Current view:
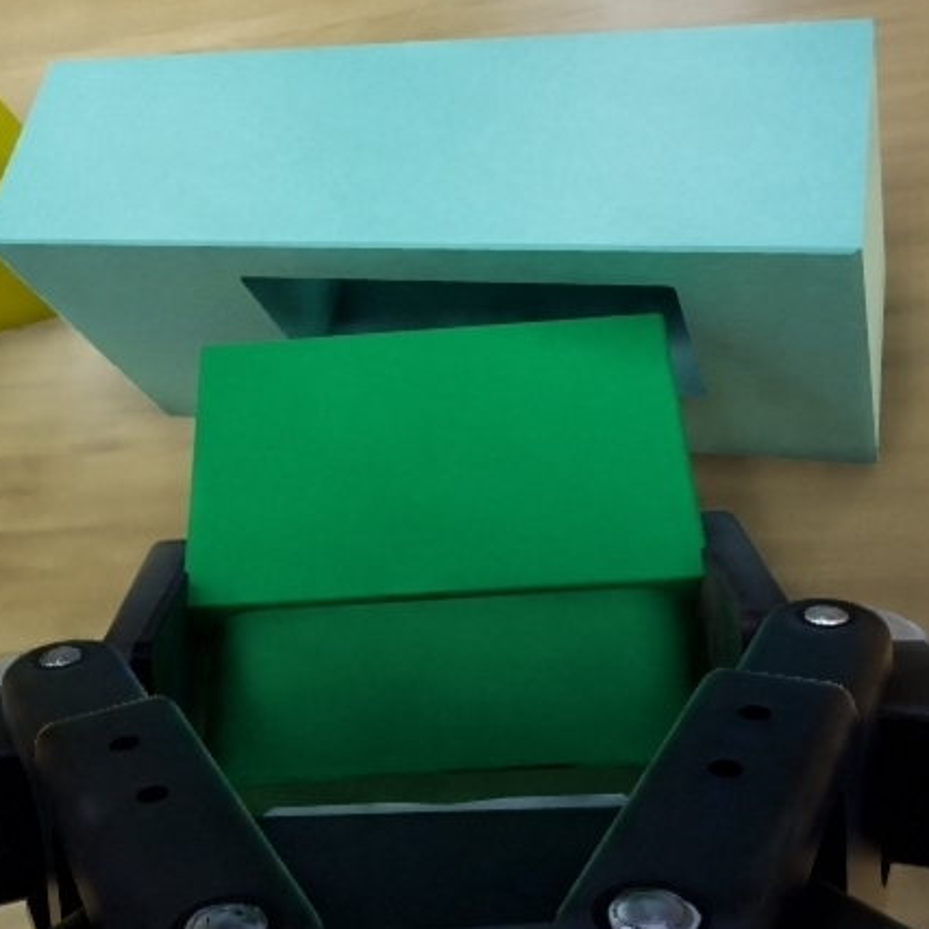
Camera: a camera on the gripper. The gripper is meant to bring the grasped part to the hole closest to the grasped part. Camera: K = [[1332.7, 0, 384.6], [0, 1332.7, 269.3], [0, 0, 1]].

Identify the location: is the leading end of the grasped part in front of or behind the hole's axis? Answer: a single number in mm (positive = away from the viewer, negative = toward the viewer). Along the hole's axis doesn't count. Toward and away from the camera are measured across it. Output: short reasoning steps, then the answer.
Leading end at [436, 389], hole at [473, 336]
Gap along the axis ≈ 10.9 mm
Pushed straight in, it lands at [450, 323]
Its miss has a component of 7.6 px toward the viewer
Scale that way ≈ 2.94 px/mm
Offset = 7.6 / 2.94 = 2.6 mm
So: -2.6
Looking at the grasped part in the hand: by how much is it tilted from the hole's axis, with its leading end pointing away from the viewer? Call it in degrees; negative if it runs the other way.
10
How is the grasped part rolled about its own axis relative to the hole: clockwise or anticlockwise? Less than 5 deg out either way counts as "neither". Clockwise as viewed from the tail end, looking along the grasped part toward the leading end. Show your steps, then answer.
Across its leading end, its midline runs from [220, 404] to [655, 374]
Matched to the hole, that would run from [234, 429] to [653, 347]
So it's rolled about 13° clockwise
So: clockwise
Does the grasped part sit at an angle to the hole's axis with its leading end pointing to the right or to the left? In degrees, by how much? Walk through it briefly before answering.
Leading end at [436, 389]
50 mm back along its center line: [455, 737]
If it were straight, that would be at [360, 743]
The difference has a component of 90.7 px to the right
At about 8.04 px/mm, that's 90.7 / 8.04 = 11.3 mm
Its tail end leans asin(11.3 / 50) = 13° that way, so its leading end points to the left
So: left, 13 deg
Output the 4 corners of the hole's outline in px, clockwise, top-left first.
[237, 276], [674, 286], [707, 396], [317, 375]
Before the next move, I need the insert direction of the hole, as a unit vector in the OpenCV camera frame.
[0.21, -0.86, 0.47]
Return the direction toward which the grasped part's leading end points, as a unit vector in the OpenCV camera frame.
[-0.02, -0.79, 0.61]
